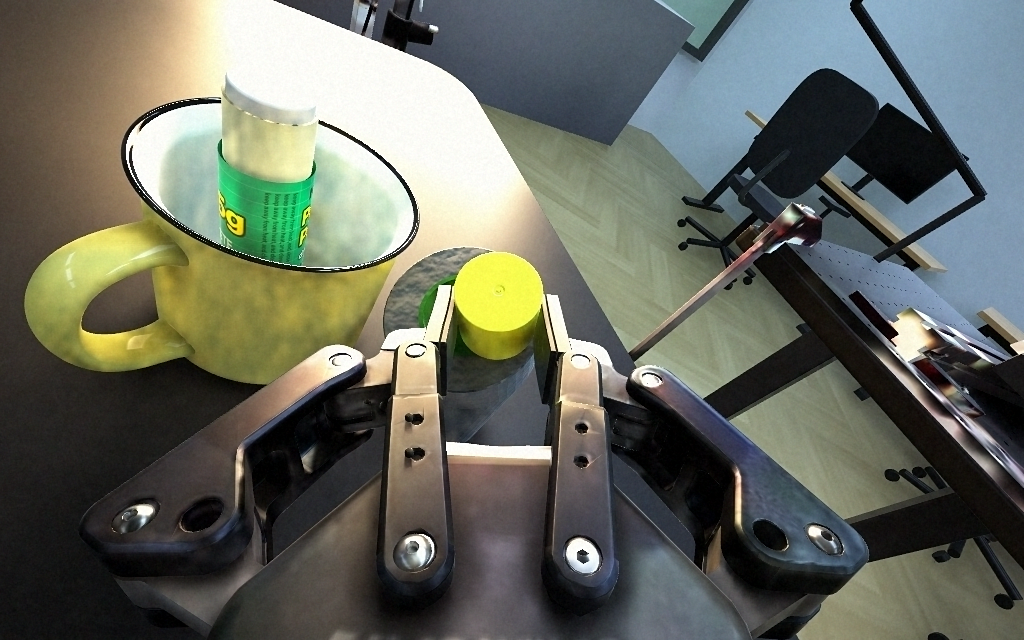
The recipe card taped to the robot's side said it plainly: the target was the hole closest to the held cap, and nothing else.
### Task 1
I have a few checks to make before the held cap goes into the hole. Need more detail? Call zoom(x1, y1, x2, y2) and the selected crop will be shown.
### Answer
zoom(340, 190, 620, 470)
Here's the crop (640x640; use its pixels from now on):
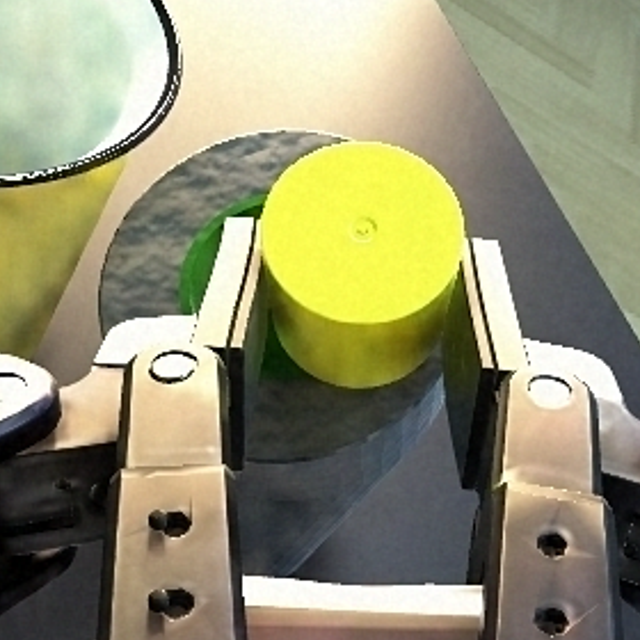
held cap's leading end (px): [359, 304]
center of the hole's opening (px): [283, 282]
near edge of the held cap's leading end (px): [371, 387]
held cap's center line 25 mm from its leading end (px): [362, 241]
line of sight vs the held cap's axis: 22°
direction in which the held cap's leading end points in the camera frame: [-0.05, 0.39, 0.92]
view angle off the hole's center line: 25°
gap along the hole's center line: 5.2 mm
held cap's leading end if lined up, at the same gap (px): [280, 269]
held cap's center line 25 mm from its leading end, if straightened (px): [356, 238]
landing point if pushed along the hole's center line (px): [359, 316]
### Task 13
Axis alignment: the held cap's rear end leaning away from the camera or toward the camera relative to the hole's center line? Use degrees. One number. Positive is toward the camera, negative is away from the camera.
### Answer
1
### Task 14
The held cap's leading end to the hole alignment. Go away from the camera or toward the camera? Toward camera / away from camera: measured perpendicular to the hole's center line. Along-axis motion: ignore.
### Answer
away
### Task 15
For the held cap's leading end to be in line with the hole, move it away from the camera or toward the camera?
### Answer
away
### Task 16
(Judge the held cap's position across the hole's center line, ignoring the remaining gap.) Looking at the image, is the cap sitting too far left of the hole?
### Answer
No
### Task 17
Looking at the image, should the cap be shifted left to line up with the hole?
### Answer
Yes
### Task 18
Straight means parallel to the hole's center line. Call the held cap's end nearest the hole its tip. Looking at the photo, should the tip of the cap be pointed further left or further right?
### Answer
It should be pointed further right.
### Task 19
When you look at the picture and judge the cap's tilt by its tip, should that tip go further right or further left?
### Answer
The tip should go further right.
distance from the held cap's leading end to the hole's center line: 15.4 mm
